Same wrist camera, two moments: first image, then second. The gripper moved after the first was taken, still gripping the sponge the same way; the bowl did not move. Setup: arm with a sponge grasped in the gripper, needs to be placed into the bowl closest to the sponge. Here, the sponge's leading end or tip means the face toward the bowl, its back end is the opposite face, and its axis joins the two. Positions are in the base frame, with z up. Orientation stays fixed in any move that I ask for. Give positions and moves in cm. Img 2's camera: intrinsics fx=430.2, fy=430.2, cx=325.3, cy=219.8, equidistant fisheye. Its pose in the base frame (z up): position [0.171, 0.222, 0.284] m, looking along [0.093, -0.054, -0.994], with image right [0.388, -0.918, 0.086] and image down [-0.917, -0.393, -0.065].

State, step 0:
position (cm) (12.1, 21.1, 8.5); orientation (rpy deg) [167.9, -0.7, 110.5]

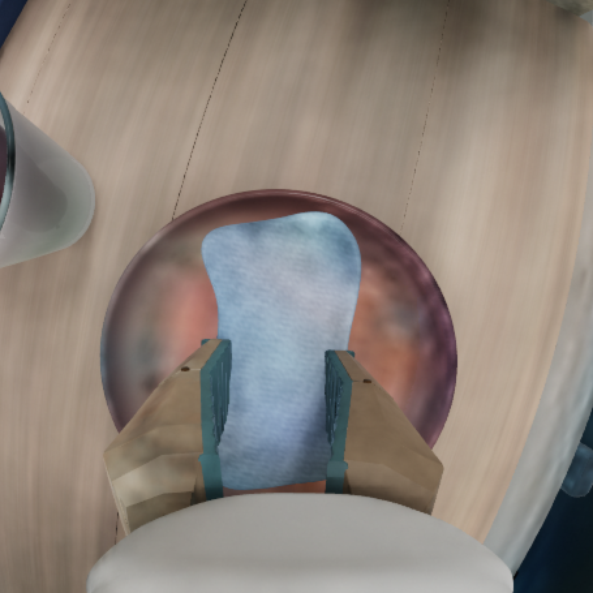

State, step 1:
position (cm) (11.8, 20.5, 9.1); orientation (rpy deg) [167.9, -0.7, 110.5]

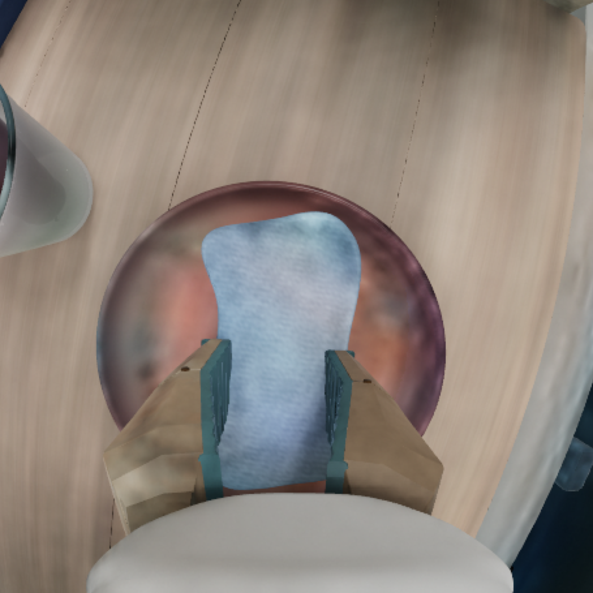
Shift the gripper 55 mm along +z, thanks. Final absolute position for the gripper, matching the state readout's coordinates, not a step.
(11.8, 20.5, 14.6)
